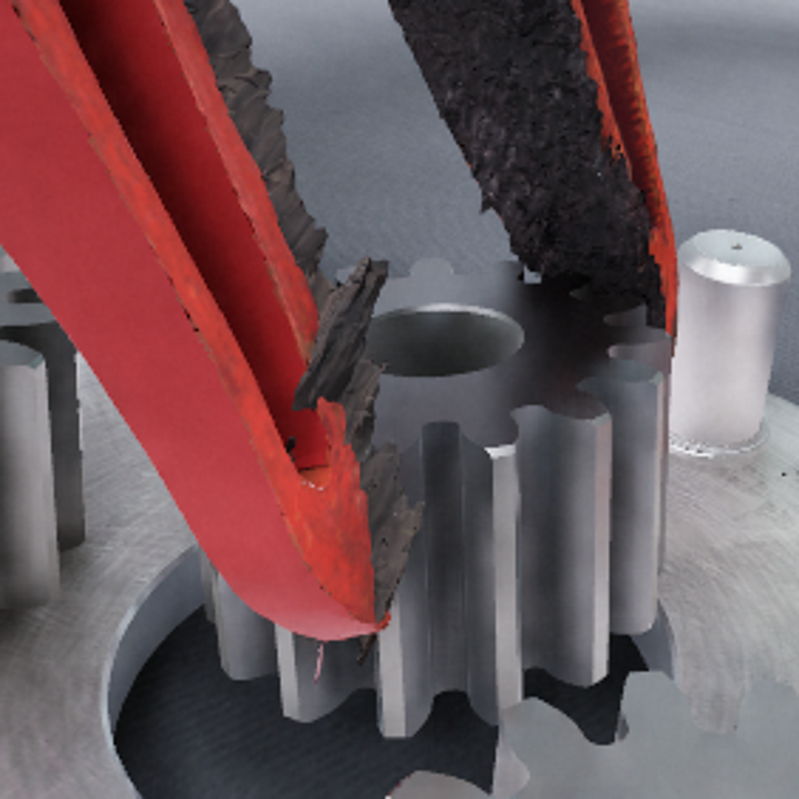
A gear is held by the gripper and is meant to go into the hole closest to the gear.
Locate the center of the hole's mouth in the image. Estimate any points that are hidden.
(408, 642)
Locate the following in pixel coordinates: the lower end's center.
(444, 578)
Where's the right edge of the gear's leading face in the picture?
(662, 564)
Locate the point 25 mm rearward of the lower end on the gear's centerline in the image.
(435, 341)
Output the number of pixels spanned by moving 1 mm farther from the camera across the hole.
7.7
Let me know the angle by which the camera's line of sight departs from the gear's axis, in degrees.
54.6°
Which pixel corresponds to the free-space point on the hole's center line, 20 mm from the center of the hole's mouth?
(421, 462)
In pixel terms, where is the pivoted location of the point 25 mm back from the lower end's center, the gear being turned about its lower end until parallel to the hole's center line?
(464, 350)
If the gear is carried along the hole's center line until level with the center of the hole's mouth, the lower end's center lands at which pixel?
(441, 610)
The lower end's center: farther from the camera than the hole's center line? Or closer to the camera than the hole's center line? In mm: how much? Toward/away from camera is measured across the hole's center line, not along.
Farther, 4 mm
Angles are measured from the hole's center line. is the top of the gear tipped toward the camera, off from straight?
no
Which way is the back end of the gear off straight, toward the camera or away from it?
Away from the camera, by 4.1°.
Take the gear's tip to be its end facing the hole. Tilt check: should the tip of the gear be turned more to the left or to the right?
left
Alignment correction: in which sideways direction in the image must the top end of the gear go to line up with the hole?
Right
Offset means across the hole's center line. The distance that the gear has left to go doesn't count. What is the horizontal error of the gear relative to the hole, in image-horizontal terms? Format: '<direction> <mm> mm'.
right 3 mm
